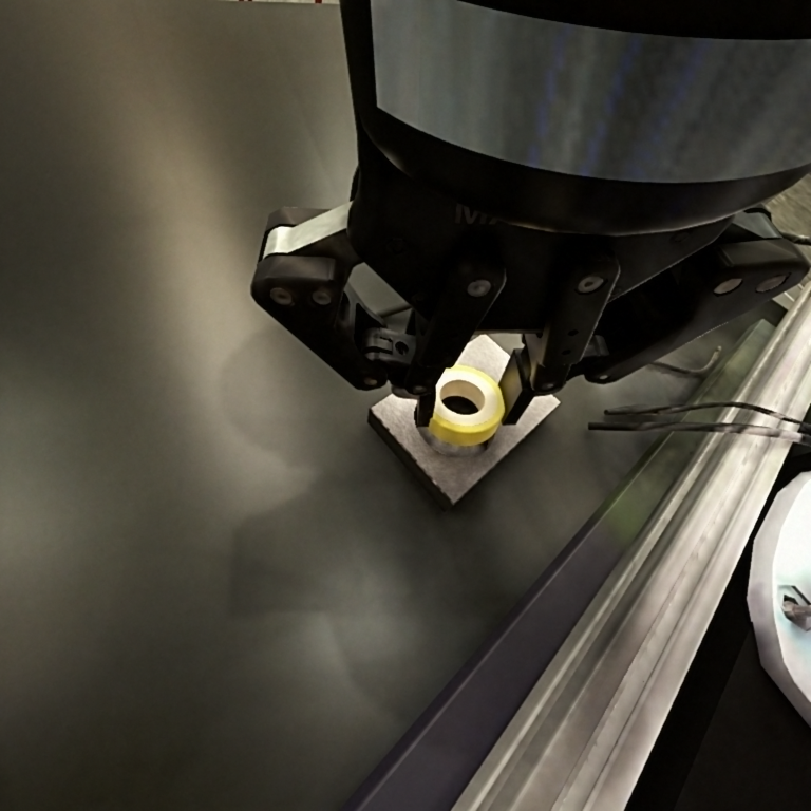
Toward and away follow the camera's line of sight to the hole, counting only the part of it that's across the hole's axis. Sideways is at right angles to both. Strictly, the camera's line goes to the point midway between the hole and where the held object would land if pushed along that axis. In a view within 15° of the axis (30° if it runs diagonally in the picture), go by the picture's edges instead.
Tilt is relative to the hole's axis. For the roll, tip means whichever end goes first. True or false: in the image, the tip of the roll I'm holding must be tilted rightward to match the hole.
False
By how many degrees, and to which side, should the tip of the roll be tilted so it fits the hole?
8° to the left
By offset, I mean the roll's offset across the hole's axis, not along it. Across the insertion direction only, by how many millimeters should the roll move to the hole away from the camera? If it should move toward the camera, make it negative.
-3.6 mm
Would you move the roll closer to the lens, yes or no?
Yes
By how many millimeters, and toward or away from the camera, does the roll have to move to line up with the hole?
3.6 mm toward the camera.
